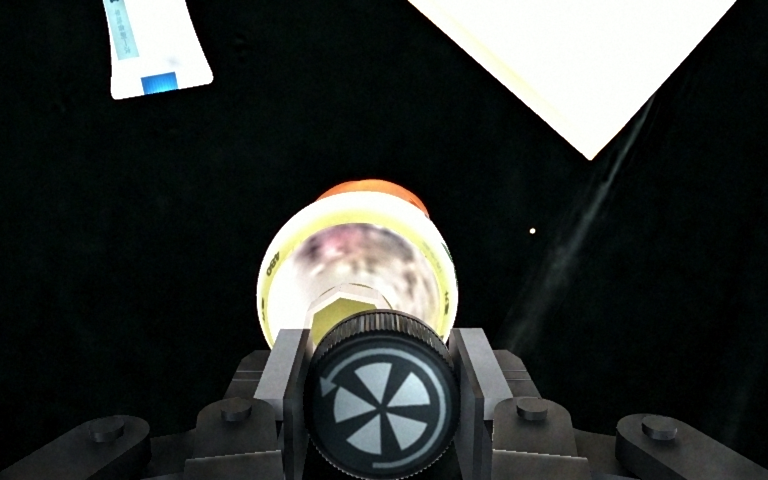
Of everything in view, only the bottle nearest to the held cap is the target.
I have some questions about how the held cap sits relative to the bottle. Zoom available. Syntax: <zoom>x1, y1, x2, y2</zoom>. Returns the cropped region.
<zoom>190, 160, 510, 480</zoom>
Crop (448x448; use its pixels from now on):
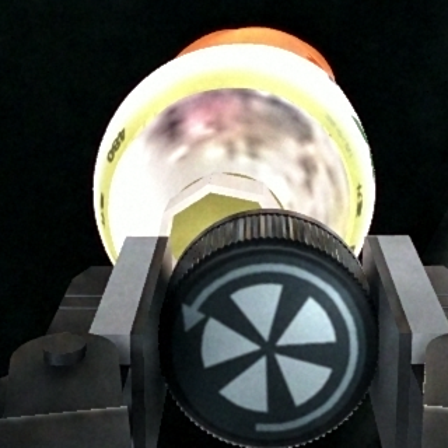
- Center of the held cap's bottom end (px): [268, 307]
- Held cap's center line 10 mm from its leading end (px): [268, 331]
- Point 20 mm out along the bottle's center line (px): [215, 285]
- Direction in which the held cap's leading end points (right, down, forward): [-0.01, -0.16, 0.99]
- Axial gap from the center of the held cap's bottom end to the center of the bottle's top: 26 mm
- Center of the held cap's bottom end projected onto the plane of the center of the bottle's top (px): [269, 261]
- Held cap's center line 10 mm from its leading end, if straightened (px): [267, 328]
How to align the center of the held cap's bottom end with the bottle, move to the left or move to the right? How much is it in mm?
9 mm left
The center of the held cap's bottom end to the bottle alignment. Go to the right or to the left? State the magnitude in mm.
9 mm left
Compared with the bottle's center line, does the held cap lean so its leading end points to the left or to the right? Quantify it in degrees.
1° left
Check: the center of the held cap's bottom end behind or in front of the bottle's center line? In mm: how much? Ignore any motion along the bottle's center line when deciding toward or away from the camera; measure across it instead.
1 mm behind
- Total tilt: 2°
